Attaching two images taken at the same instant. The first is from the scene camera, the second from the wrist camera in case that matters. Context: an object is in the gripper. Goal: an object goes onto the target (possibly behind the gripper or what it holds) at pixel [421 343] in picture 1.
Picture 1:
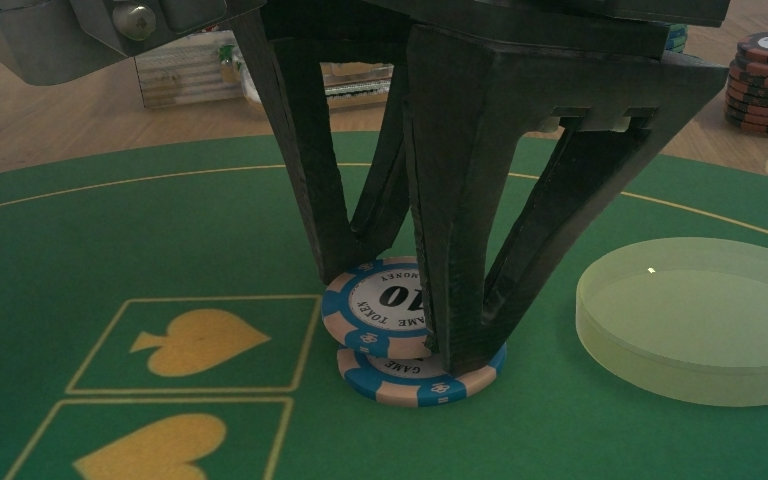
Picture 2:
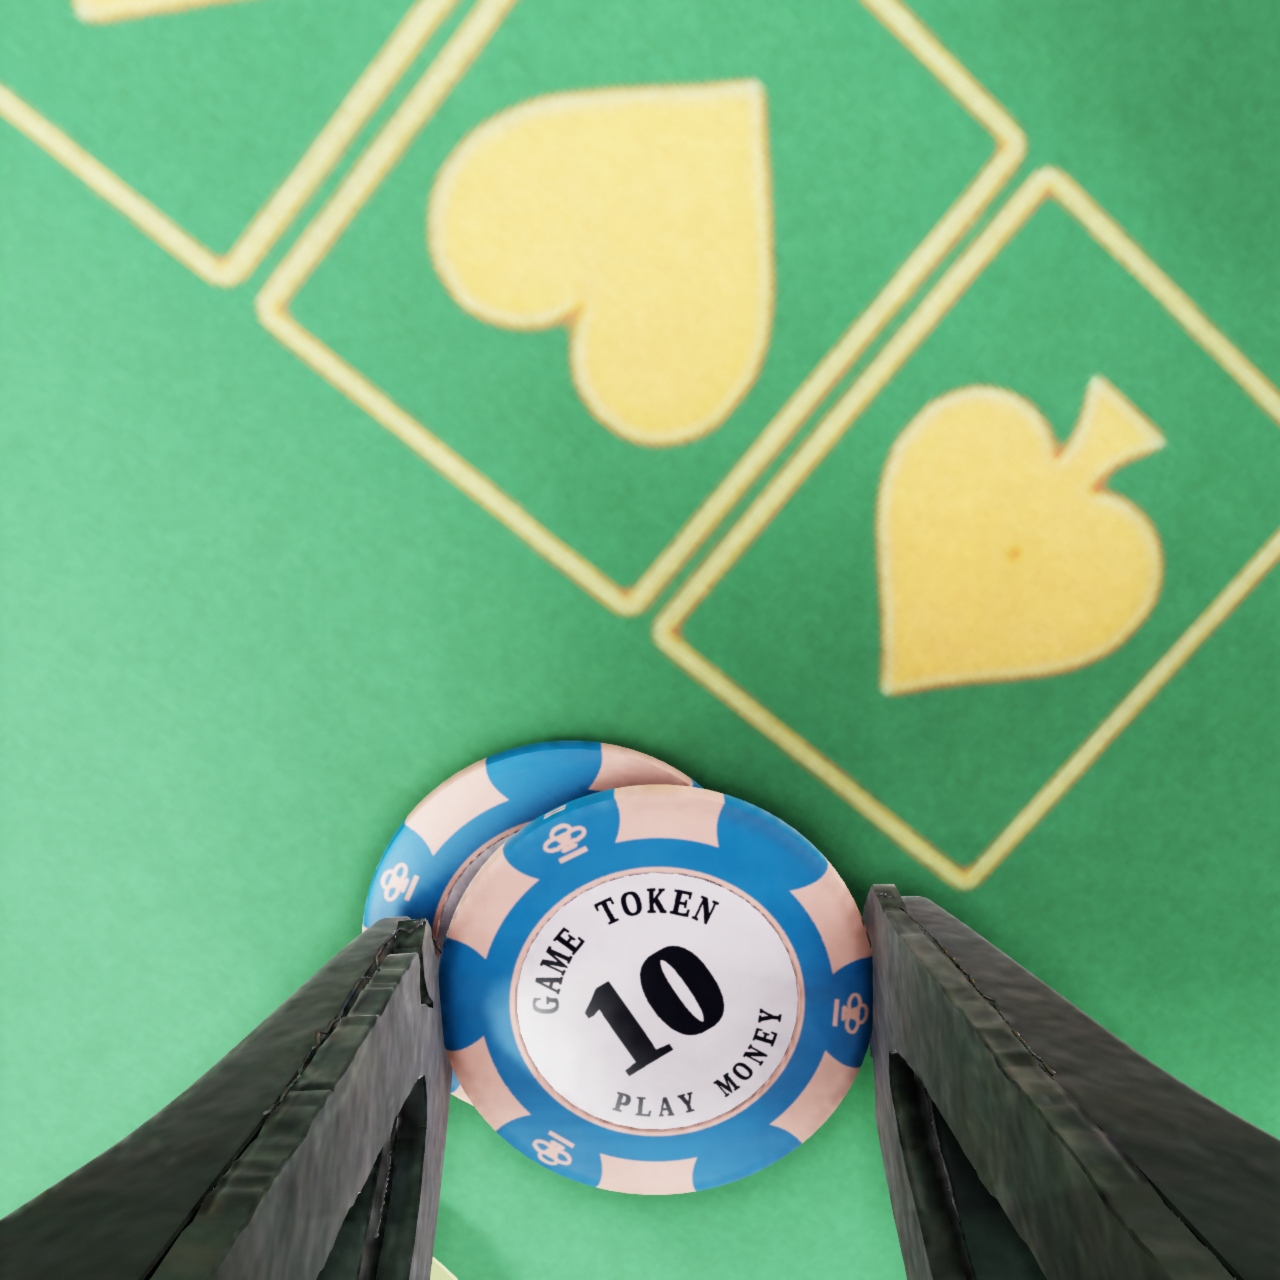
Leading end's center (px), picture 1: (404, 309)
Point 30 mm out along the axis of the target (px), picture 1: (413, 229)
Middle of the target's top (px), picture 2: (569, 946)
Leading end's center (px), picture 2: (656, 985)
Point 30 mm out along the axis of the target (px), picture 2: (571, 1163)
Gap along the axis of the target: 5.3 mm
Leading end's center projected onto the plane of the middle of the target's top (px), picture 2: (651, 957)
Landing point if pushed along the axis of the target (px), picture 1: (405, 327)
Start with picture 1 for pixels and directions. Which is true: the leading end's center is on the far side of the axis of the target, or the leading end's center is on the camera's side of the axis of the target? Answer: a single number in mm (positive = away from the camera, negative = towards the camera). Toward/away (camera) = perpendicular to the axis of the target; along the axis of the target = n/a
7.4
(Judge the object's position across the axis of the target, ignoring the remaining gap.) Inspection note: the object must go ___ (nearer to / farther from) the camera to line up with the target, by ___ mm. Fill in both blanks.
Nearer to, 7.4 mm
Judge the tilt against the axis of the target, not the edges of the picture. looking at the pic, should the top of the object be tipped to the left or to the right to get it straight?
left
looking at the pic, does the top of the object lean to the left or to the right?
right
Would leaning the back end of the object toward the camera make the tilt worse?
Yes
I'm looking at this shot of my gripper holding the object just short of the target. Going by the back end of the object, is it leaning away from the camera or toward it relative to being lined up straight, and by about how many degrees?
Toward the camera, 3.3°
